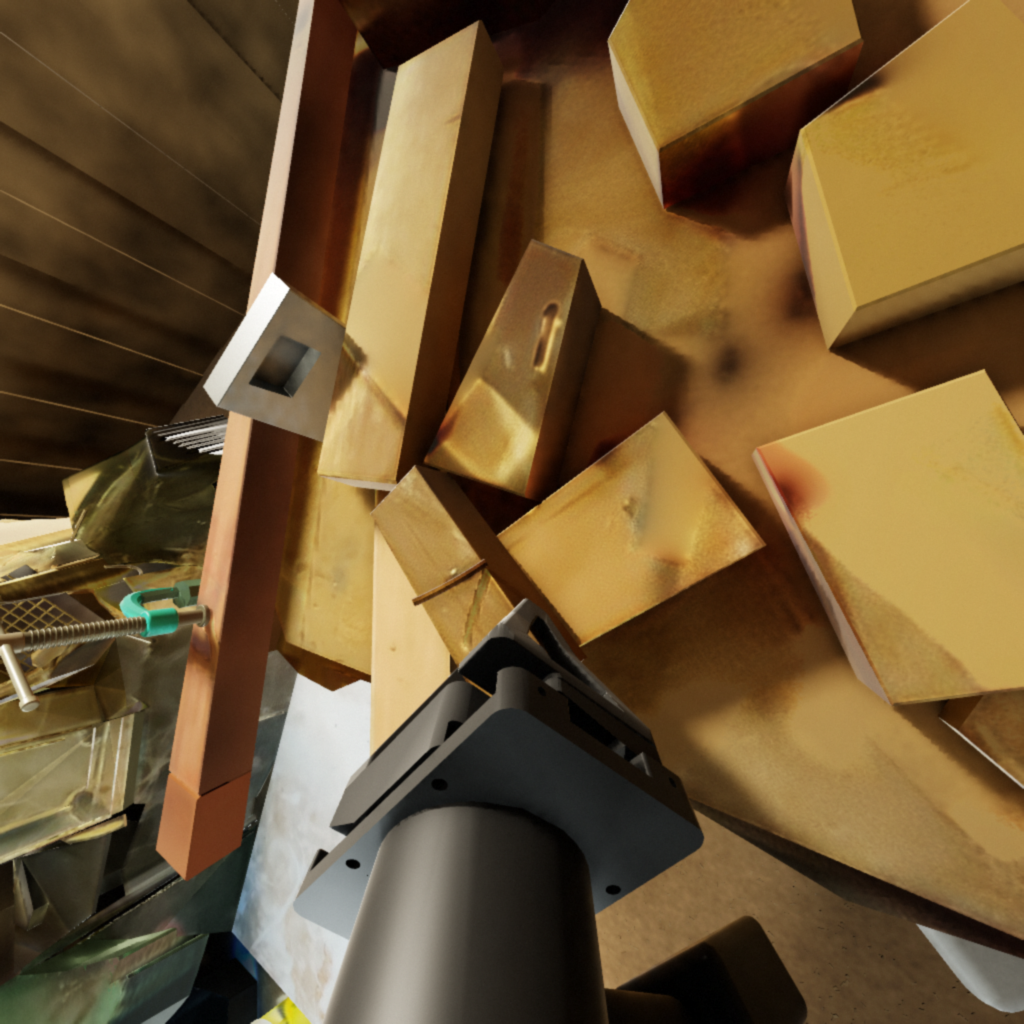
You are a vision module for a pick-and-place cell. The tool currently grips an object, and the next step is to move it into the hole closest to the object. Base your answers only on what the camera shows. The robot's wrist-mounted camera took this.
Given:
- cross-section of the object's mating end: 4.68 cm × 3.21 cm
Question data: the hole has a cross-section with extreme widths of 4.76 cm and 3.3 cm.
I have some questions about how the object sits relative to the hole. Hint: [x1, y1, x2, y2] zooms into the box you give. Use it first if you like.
[260, 220, 700, 660]
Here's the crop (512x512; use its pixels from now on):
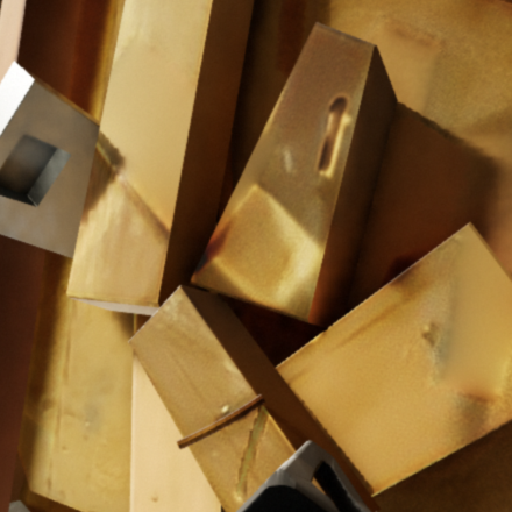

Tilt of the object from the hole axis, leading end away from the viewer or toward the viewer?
Away

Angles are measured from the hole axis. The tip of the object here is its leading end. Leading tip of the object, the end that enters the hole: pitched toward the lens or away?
Away

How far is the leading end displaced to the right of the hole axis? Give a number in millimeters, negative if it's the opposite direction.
+7.0

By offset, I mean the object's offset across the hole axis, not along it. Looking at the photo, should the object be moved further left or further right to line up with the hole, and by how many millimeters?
Further left, 7.0 mm

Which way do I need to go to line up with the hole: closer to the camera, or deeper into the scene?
Closer to the camera.

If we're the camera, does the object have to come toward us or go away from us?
toward us

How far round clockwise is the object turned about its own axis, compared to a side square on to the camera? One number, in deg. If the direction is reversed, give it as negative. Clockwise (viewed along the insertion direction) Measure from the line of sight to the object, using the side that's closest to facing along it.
-27

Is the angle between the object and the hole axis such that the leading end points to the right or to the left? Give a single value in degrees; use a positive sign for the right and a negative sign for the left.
+8

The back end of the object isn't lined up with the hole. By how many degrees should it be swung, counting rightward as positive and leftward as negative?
+8°
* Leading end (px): (175, 317)
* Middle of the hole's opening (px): (30, 171)
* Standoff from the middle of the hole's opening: 152.2 mm
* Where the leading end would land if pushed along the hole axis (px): (48, 176)
